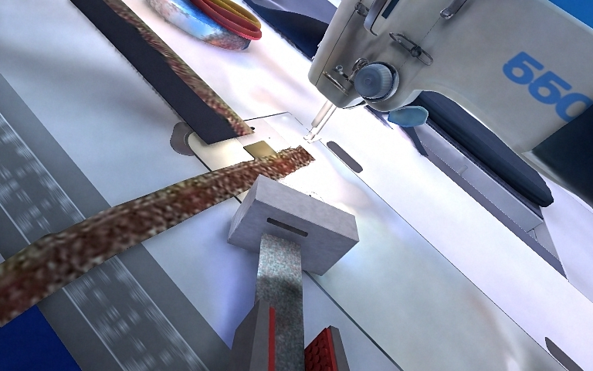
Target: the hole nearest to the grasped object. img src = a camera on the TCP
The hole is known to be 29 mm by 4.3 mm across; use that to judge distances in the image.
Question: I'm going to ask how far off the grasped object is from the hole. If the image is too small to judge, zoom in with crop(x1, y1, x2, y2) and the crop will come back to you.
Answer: crop(150, 111, 410, 371)
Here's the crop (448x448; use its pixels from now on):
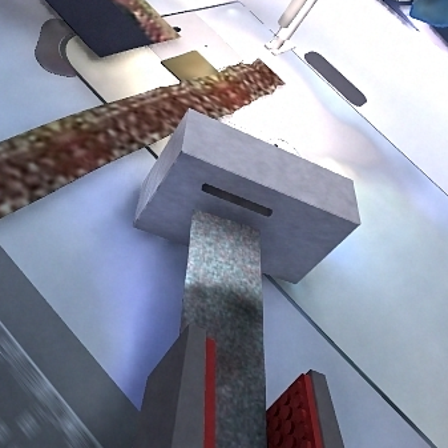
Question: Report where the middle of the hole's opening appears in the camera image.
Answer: (237, 200)
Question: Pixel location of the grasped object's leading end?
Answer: (226, 220)
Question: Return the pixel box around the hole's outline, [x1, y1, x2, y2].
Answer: [201, 184, 272, 215]
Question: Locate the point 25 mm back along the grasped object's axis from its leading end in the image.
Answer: (224, 276)
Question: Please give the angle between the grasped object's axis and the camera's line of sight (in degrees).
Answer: 46 degrees
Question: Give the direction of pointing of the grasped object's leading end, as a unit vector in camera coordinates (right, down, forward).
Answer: [-0.01, -0.59, 0.81]
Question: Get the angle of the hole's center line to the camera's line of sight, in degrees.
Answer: 47 degrees
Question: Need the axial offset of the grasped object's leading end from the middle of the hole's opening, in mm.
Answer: 4.5 mm
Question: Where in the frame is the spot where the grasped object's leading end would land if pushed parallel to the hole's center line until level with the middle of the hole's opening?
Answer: (227, 210)
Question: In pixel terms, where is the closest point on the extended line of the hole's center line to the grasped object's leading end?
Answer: (237, 210)
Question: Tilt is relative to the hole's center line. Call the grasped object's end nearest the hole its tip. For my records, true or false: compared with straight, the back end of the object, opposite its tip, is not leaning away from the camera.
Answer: True
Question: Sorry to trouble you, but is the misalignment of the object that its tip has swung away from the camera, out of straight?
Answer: Yes
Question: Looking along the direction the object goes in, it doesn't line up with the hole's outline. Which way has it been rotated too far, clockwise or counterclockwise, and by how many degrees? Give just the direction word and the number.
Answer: counterclockwise 4
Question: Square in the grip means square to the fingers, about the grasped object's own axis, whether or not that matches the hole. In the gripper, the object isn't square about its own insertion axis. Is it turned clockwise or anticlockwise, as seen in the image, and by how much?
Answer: anticlockwise, 6°
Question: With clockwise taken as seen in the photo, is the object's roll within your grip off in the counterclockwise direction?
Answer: Yes
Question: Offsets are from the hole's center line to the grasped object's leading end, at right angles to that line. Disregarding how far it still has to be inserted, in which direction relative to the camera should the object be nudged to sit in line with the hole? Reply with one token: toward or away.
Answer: toward
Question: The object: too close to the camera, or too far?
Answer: Too far
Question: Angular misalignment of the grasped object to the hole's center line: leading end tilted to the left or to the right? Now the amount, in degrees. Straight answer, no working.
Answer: Left, 1 degree
